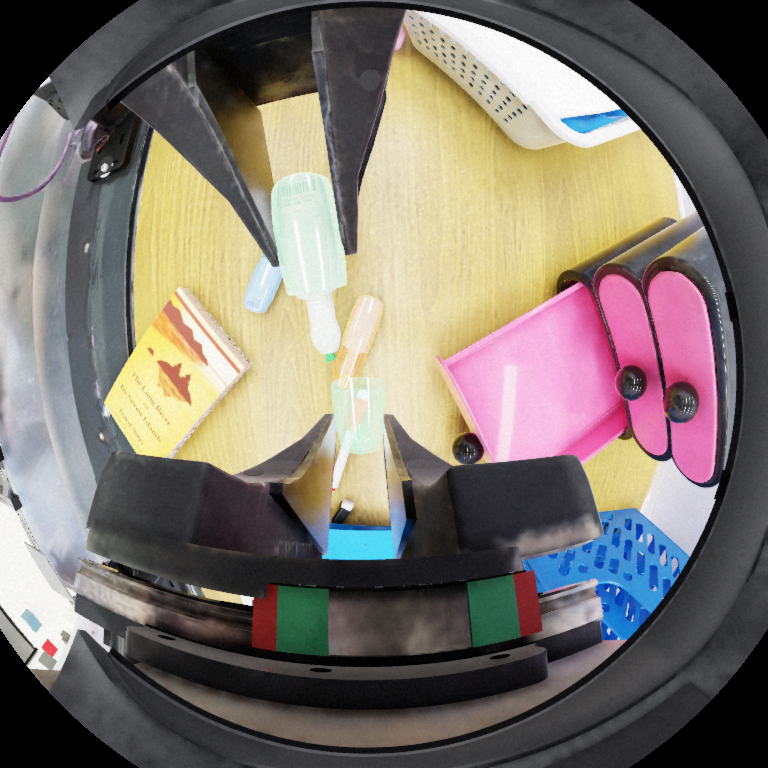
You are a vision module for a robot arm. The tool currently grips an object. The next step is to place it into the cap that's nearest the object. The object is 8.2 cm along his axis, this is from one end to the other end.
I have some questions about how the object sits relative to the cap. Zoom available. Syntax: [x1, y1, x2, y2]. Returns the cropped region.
[270, 270, 410, 410]
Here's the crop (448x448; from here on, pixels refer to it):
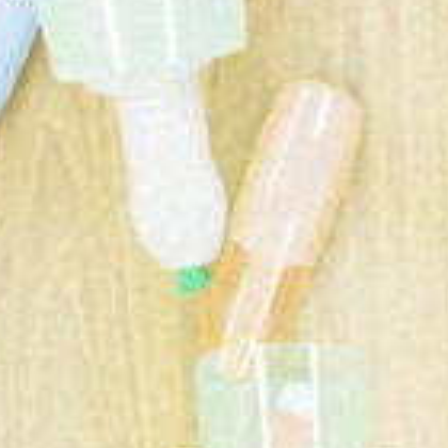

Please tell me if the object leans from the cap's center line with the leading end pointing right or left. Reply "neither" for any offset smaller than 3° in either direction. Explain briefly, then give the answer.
Leading end at (195, 294)
30 mm back along its center line: (155, 86)
If it were straight, that would be at (182, 80)
The difference has a component of 26.6 px left
At about 7.63 px/mm, that's 26.6 / 7.63 = 3.5 mm
Its back end leans asin(3.5 / 30) = 7° that way, so its leading end points right
Answer: right

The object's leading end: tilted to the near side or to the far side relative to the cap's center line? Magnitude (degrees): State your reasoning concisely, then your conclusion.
If it were straight, the object would be seen about 70° from end-on
It's seen about 67° from end-on
Its back end leans 70 - 67 = 3° to the near side, so its leading end points to the far side
Answer: far side, 3°

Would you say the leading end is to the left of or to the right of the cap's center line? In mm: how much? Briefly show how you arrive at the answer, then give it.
Leading end at (195, 294), cap at (281, 362)
Gap along the axis ≈ 10.7 mm
Pushed straight in, it lands at (201, 364)
Its miss has a component of 80.7 px left
Scale that way ≈ 6.94 px/mm
Offset = 80.7 / 6.94 = 11.6 mm
Answer: left, 11.6 mm
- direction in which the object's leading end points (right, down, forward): [0.11, 0.87, 0.47]
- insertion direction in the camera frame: [0.01, 0.91, 0.42]
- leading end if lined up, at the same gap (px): (278, 292)
